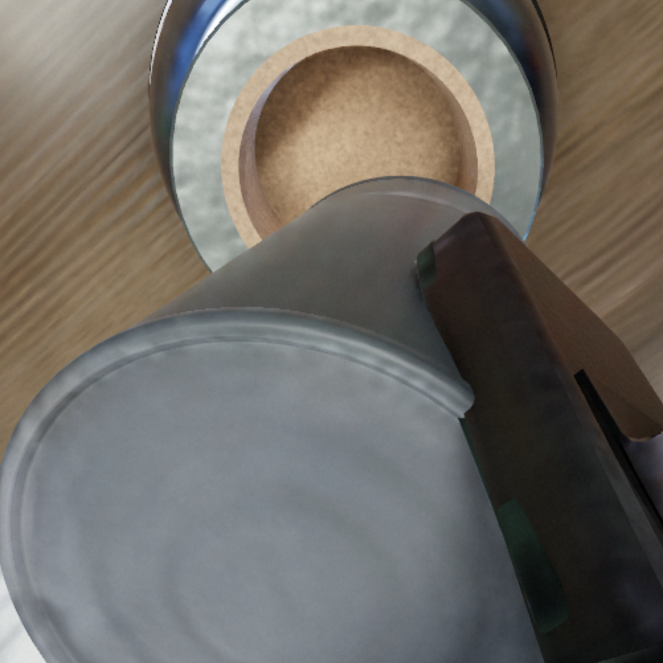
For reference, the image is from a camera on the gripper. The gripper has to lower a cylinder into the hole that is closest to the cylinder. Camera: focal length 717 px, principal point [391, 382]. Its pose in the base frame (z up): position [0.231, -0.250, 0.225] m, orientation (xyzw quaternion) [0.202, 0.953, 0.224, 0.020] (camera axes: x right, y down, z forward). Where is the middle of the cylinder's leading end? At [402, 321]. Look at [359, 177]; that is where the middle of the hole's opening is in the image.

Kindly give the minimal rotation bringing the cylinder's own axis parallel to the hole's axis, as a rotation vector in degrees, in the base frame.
[-7, -10, 0]

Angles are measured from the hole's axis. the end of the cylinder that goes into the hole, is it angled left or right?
right

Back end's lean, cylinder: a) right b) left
b

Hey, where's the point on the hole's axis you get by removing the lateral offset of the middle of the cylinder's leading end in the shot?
[362, 222]

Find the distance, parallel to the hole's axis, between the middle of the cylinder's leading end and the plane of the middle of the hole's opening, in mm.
Hard to tell when looking along the axis: about 32 to 47 mm. A side view would settle it.

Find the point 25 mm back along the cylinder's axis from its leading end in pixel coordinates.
[372, 387]

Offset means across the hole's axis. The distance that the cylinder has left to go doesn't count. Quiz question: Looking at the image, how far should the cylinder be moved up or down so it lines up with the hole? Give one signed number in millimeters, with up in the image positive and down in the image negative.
+15.1 mm

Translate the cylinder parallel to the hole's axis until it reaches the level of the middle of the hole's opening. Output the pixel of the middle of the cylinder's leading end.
[390, 255]

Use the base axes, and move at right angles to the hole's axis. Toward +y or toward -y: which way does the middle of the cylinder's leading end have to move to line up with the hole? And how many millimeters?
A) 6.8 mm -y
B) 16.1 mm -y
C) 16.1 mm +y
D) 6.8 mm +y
B

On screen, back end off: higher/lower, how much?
Higher, 2°

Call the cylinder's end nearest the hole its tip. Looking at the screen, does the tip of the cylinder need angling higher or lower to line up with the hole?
Higher

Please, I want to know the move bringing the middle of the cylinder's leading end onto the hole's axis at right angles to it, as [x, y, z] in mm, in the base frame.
[-0.6, -16.1, 0.0]

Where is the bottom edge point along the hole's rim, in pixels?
[361, 291]

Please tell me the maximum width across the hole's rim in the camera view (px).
246

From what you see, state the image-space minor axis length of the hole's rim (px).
238

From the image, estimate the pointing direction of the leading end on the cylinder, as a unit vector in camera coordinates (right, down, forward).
[0.16, -0.39, 0.91]
